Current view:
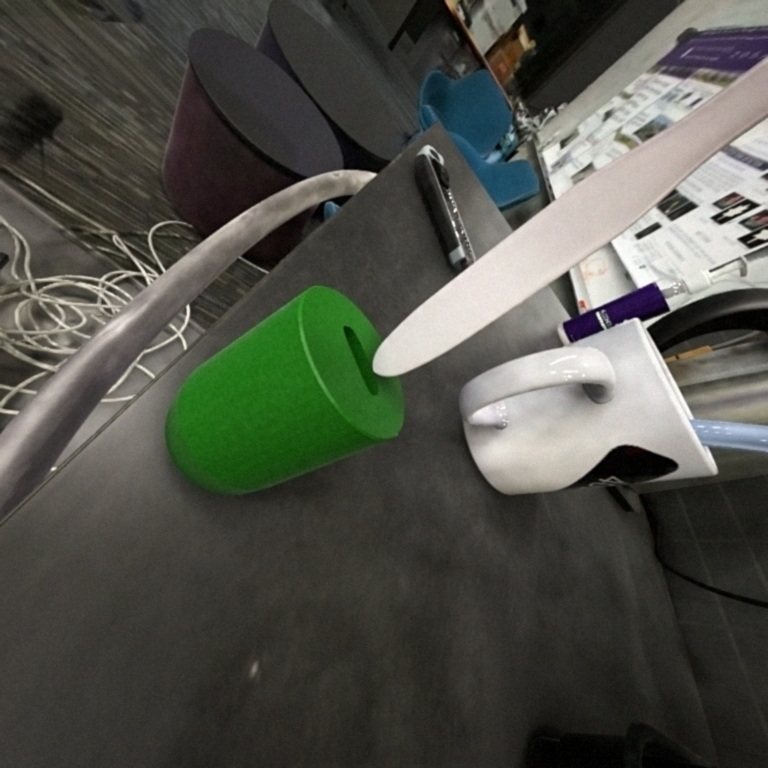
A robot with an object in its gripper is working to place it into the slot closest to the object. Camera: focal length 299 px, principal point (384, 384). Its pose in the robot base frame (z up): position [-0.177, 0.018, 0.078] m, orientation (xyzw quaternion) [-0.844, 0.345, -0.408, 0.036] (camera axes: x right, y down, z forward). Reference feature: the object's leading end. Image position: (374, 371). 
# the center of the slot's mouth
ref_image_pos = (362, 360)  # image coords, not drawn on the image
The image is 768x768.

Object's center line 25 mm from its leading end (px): (452, 314)
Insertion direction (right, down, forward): [-0.83, 0.40, 0.39]
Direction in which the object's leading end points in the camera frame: [-0.79, 0.56, 0.25]
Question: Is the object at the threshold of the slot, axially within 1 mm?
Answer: Yes
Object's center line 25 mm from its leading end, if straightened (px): (459, 328)
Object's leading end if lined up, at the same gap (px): (365, 358)
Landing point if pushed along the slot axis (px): (371, 372)
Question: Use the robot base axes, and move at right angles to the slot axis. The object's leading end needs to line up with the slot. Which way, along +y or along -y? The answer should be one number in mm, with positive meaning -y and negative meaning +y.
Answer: -4
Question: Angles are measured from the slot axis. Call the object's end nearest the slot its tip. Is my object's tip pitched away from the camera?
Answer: No.
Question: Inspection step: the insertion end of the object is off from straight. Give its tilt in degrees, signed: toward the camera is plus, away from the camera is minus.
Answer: 8.7°
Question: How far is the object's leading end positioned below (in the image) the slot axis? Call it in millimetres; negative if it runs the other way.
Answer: +4
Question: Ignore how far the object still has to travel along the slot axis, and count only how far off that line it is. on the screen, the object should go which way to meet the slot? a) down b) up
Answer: b
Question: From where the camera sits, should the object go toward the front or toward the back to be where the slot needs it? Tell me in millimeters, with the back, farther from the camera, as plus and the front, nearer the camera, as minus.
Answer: -2 mm
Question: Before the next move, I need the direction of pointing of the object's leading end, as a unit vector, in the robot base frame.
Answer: [-0.47, 0.00, -0.88]
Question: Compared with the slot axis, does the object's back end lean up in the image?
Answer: Yes
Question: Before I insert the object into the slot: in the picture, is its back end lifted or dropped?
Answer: Lifted
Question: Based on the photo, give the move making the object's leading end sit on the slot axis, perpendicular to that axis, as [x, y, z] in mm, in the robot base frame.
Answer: [-0.8, 4.5, 0.8]
